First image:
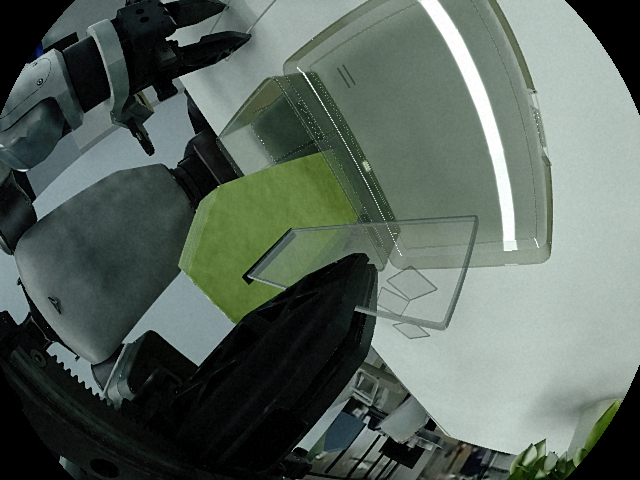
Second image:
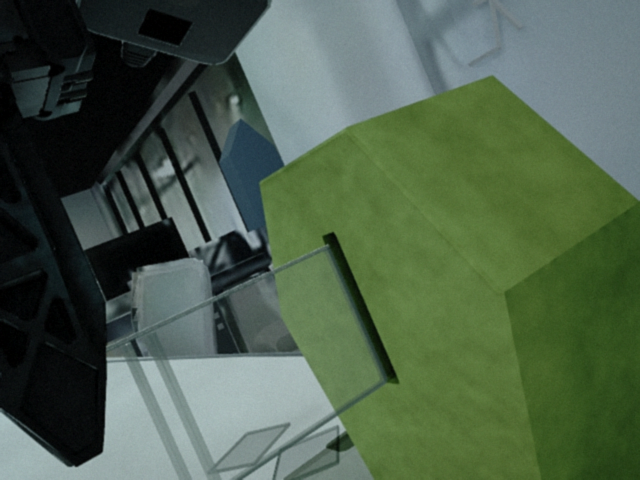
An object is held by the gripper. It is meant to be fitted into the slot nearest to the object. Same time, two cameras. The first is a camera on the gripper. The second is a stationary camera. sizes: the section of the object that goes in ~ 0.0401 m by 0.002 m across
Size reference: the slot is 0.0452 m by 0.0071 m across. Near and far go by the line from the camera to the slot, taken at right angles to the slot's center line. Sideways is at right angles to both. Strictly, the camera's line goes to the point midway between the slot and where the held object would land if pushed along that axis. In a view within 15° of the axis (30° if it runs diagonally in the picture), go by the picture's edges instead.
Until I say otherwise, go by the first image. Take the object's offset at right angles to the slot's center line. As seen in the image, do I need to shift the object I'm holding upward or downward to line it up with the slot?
downward
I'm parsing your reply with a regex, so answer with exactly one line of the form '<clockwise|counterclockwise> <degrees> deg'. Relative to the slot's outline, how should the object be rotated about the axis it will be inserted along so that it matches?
clockwise 2 deg
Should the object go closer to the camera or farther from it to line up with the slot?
Farther
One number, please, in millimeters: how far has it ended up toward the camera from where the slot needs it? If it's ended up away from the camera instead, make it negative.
+1.8 mm
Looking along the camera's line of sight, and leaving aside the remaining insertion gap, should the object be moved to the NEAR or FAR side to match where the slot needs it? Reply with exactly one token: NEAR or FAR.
FAR
